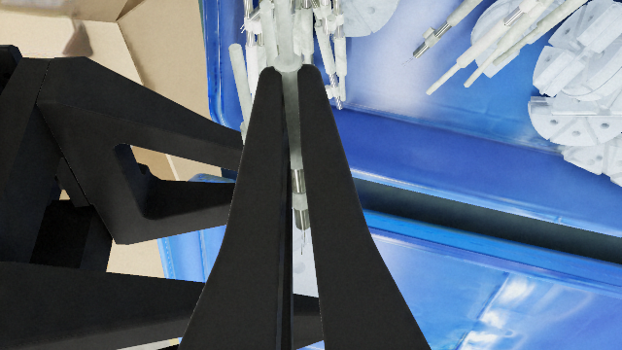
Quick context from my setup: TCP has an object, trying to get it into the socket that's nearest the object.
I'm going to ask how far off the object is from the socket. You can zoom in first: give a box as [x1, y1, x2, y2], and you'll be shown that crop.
[250, 130, 420, 300]
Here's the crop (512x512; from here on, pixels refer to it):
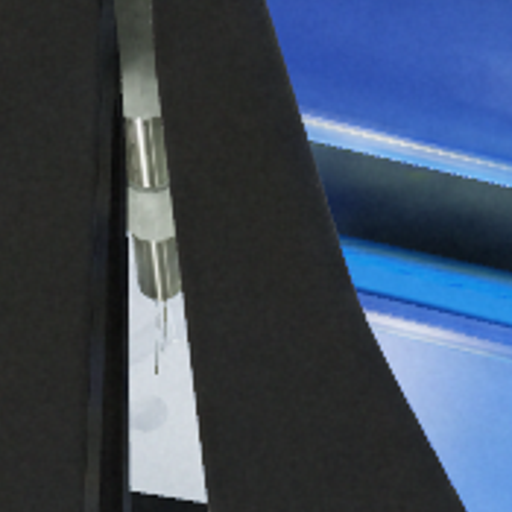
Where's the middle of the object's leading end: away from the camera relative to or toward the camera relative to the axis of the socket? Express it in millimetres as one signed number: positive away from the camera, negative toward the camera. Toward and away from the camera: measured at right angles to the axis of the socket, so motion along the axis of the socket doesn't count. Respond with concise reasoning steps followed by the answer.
Leading end at [160, 362], socket at [146, 415]
Gap along the axis ≈ 12.4 mm
Pushed straight in, it lands at [171, 442]
Its miss has a component of 30.4 px toward the camera
Scale that way ≈ 10.69 px/mm
Offset = 30.4 / 10.69 = 2.8 mm
=> -2.8
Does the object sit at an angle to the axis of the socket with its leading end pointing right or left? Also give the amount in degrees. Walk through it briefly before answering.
Leading end at [160, 362]
30 mm back along its center line: [136, 126]
If it were straight, that would be at [125, 121]
The difference has a component of 10.0 px right
At about 15.42 px/mm, that's 10.0 / 15.42 = 0.6 mm
Its back end leans asin(0.6 / 30) = 1° that way, so its leading end points left
=> left, 1°
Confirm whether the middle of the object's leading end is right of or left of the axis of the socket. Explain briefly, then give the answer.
Leading end at [160, 362], socket at [146, 415]
Gap along the axis ≈ 12.4 mm
Pushed straight in, it lands at [171, 442]
Its miss has a component of 21.2 px right
Scale that way ≈ 12.21 px/mm
Offset = 21.2 / 12.21 = 1.7 mm
=> right
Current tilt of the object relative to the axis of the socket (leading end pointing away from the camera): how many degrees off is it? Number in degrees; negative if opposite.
+1
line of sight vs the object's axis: 31°
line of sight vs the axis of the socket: 30°
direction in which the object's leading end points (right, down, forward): [0.04, 0.60, 0.80]
